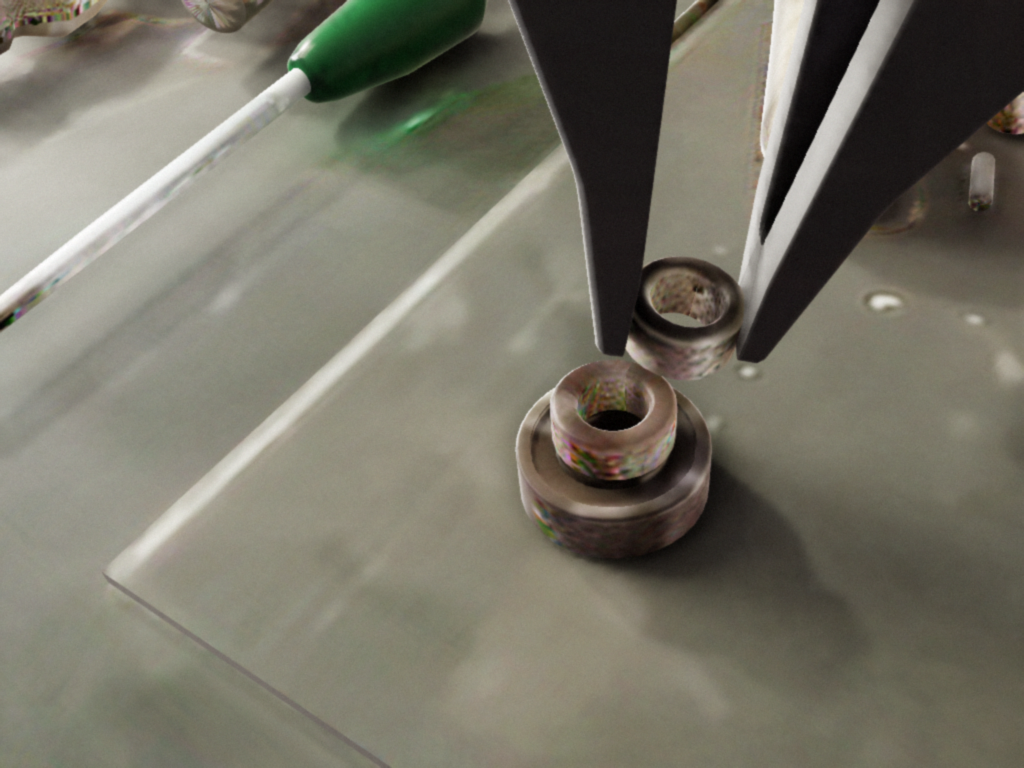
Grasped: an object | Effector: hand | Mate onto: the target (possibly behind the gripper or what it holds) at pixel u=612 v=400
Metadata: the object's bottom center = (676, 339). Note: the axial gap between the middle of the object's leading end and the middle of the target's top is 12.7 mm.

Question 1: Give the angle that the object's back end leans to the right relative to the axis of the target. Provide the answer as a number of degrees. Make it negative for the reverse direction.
8.0
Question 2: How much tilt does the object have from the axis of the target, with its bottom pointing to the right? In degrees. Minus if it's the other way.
-8.0
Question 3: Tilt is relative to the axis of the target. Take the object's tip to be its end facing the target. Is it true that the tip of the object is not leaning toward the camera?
Yes
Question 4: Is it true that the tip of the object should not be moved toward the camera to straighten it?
No
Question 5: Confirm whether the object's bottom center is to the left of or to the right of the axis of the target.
Right
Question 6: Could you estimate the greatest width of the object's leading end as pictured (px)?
116 px
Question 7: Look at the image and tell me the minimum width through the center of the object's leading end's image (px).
85 px
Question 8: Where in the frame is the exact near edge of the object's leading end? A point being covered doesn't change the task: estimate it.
(676, 384)
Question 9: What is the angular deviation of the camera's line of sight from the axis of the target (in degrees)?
43.2°
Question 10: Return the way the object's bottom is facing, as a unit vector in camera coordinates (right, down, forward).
[-0.05, 0.62, 0.78]
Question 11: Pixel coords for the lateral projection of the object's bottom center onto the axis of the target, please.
(611, 338)
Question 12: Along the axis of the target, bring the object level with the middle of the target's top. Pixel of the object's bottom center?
(674, 401)
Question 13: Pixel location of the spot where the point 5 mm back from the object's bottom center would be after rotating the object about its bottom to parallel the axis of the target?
(677, 312)
